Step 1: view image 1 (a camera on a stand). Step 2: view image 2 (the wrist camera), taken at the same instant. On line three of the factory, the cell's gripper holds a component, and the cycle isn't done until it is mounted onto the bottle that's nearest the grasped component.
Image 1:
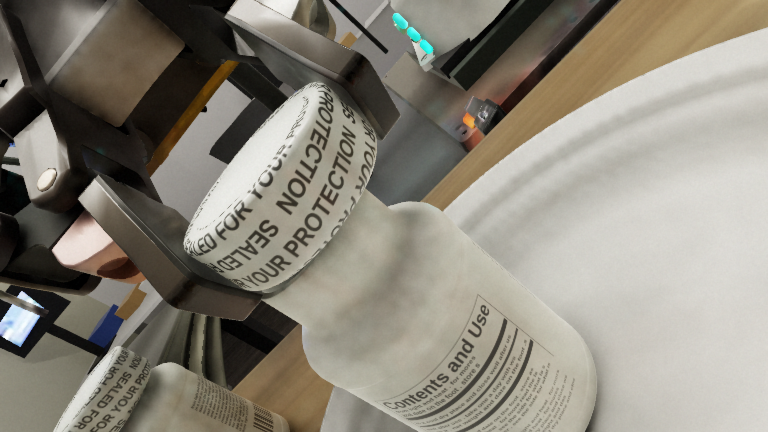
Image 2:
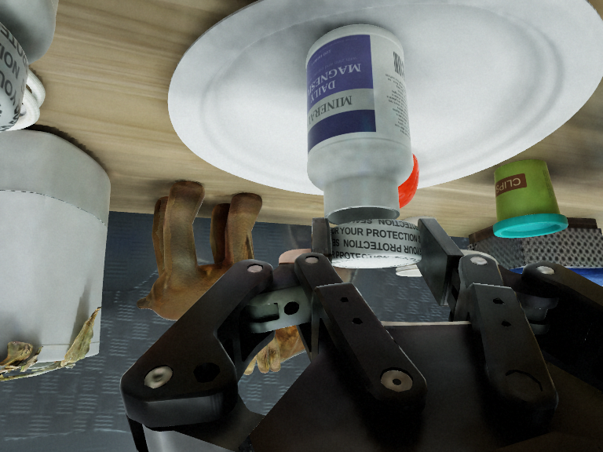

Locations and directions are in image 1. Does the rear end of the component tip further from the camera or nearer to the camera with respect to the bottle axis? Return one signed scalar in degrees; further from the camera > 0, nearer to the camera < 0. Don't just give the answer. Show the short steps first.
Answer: If it were straight, the component would be seen about 73° from end-on
It's seen about 72° from end-on
Its rear end leans 73 - 72 = 1° nearer to the camera, so its leading end points further from the camera
=> -1
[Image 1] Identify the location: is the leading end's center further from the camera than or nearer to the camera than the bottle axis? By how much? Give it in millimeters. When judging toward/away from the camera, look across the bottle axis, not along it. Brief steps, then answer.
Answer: Image 1: leading end at [311, 208], bottle at [301, 233]
Image 2: leading end at [372, 228], bottle at [361, 217]
Let g be the gap along the axis, d the offset away from image 1's camera, and s the offset downward in image 1
s ≈ -5.2 mm
In image 1 it looks 1.3 mm out along the axis: 0.95 g + 0.3 d + 0.01 s = 1.3
In image 2 it looks 5.4 mm out along the axis: 0.96 g - 0.27 d - 0.03 s = 5.4
Solving: g = 3.6 mm, d = -6.8 mm
=> nearer, 6.8 mm
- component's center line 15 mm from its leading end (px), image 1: [249, 161]
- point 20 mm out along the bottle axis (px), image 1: [222, 175]
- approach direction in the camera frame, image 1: [0.71, 0.58, 0.41]
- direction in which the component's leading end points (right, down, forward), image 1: [0.69, 0.58, 0.43]
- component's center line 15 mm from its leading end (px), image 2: [374, 262]
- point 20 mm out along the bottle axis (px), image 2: [363, 263]
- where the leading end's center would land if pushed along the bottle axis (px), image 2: [371, 221]
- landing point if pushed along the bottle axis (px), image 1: [325, 218]
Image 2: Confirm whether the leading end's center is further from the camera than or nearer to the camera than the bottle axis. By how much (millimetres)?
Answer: further, 7.4 mm
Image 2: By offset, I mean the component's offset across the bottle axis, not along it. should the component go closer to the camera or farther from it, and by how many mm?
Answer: closer to the camera, 7.4 mm
